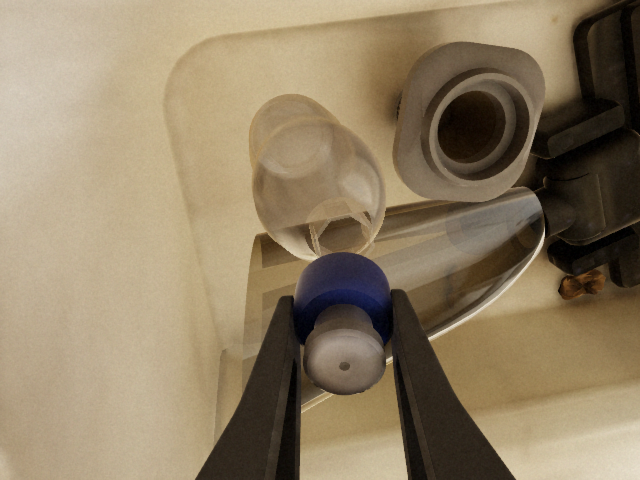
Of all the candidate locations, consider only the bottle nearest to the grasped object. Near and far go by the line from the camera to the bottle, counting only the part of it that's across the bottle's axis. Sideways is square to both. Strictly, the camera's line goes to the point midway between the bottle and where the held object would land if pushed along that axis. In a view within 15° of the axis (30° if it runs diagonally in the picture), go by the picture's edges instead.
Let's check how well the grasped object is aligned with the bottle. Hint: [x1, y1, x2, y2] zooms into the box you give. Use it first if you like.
[230, 200, 460, 430]
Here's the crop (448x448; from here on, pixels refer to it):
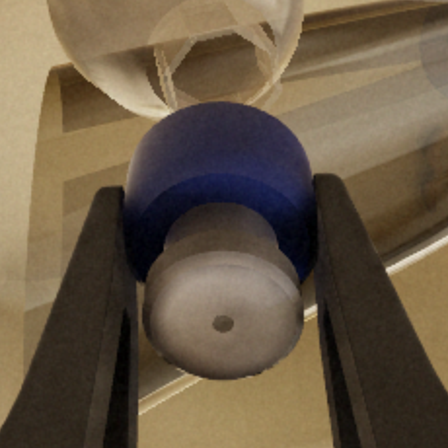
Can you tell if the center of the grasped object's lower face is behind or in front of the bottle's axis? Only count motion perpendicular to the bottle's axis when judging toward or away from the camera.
Behind
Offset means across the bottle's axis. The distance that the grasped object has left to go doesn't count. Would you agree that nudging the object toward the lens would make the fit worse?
No
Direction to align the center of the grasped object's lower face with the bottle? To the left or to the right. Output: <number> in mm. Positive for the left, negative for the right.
-7.0
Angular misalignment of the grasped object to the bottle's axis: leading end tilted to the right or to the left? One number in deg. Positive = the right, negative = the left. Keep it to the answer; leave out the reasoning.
10.0
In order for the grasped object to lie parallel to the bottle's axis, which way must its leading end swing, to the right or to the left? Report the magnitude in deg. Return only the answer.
10.0 degrees left
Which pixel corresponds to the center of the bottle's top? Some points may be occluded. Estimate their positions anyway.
[223, 83]
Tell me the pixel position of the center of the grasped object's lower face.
[219, 184]
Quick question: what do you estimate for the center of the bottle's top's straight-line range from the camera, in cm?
14.8 cm
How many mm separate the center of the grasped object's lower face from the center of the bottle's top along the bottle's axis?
26.1 mm
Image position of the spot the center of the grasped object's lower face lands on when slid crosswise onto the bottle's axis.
[260, 156]
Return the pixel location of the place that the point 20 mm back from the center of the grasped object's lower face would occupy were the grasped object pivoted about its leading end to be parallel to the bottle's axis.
[251, 266]
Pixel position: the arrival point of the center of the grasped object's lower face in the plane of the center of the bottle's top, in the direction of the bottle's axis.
[189, 107]
